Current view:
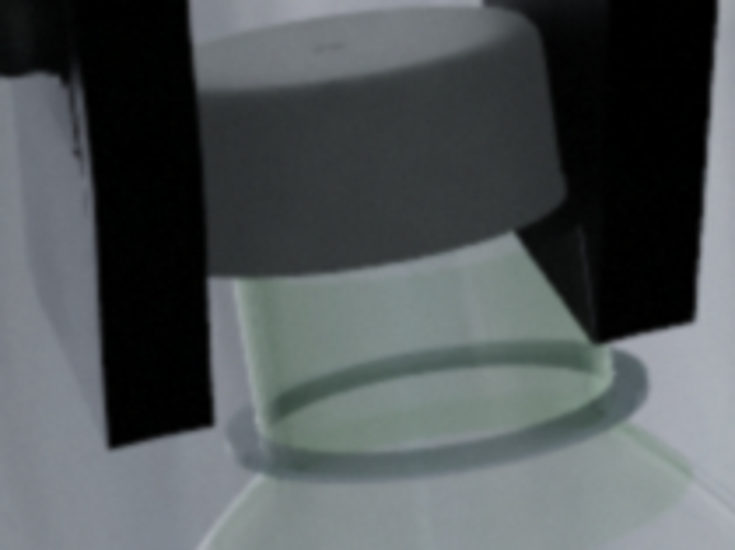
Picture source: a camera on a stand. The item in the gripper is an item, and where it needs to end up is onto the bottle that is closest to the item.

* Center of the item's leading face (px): (355, 218)
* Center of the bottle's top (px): (434, 395)
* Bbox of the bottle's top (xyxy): [224, 336, 647, 462]
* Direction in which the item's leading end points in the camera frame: [0.14, 0.94, 0.32]
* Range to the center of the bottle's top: 20.1 cm
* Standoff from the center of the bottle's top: 13 mm
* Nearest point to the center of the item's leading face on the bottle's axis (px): (406, 206)
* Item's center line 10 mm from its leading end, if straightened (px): (332, 64)
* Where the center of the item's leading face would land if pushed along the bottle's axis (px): (384, 408)
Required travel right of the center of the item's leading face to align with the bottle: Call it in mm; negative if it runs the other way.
3
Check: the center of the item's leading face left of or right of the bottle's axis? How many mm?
Left, 3 mm
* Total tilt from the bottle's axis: 1°
